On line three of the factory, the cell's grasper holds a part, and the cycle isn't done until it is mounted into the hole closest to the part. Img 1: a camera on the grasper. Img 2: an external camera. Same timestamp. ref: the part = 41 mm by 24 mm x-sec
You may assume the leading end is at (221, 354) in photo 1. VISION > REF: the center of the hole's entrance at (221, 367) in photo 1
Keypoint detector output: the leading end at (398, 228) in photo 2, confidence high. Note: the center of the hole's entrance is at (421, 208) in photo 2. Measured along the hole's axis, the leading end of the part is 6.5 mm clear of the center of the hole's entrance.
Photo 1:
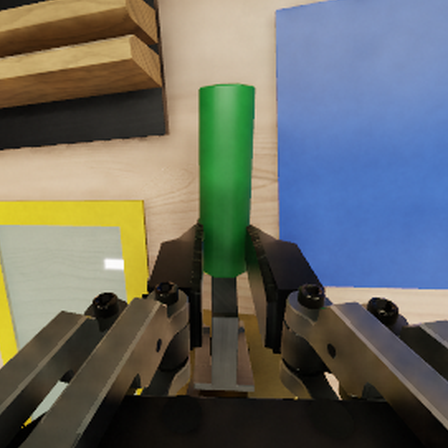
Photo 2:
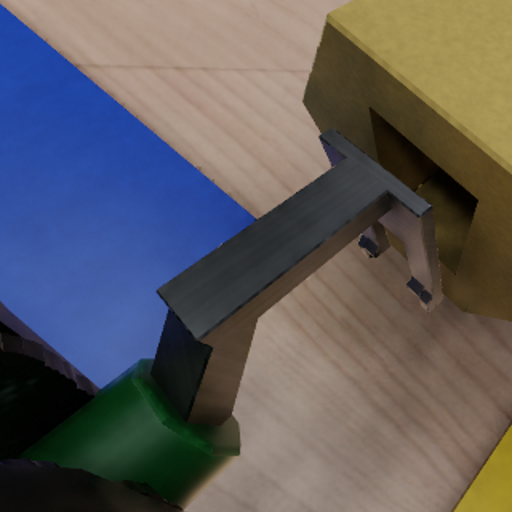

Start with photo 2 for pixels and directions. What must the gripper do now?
Twist the part 9° clockwise, as seen from its rear end. Then guide it straight in.
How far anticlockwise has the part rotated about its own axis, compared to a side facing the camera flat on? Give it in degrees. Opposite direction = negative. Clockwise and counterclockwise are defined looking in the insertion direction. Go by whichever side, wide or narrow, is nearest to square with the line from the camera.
28
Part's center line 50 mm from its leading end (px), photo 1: (223, 253)
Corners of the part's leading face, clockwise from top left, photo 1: (196, 326), (242, 327), (254, 392), (193, 389)
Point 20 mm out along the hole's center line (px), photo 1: (221, 329)
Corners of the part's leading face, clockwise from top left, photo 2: (331, 125), (433, 205), (444, 299), (377, 241)
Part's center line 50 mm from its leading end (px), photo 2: (149, 441)
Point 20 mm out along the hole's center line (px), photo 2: (346, 273)
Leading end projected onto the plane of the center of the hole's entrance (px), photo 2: (420, 208)
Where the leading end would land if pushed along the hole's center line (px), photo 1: (221, 366)
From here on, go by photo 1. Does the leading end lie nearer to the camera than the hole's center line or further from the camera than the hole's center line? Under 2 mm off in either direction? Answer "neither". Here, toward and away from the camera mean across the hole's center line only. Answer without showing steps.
neither
